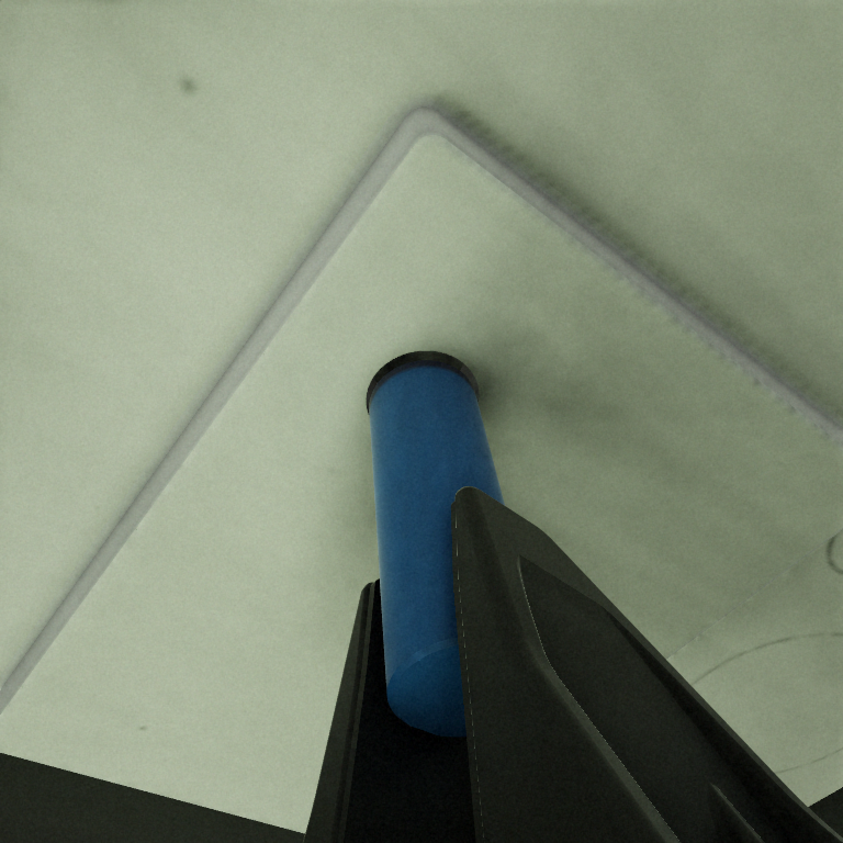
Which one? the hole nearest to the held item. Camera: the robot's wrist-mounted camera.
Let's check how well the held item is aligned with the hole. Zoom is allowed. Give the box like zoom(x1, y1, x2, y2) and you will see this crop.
zoom(210, 270, 600, 660)
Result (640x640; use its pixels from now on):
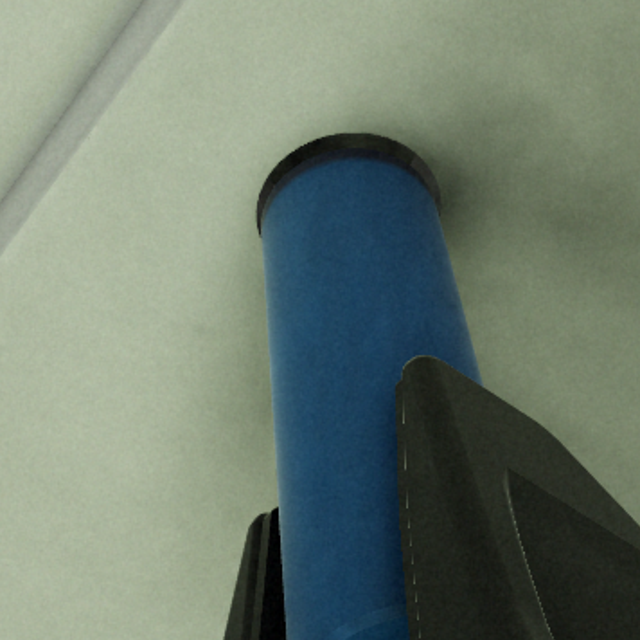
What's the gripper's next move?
It's lined up and straight, so guide it straight in.
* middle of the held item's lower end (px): (348,221)
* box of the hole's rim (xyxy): [258, 135, 440, 285]
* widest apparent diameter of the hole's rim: 184 px
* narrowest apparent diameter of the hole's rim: 150 px
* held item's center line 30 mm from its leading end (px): (388,455)
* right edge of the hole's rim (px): (440,198)
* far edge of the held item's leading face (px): (359,289)
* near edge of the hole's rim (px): (336,135)
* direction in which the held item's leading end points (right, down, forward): [-0.10, -0.58, 0.81]
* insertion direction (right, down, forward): [-0.09, -0.59, 0.81]
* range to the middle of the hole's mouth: 11.6 cm
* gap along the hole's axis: 0.5 mm
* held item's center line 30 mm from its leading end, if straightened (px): (386,457)
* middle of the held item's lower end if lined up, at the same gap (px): (349,216)
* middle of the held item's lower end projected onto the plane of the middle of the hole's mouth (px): (348,218)
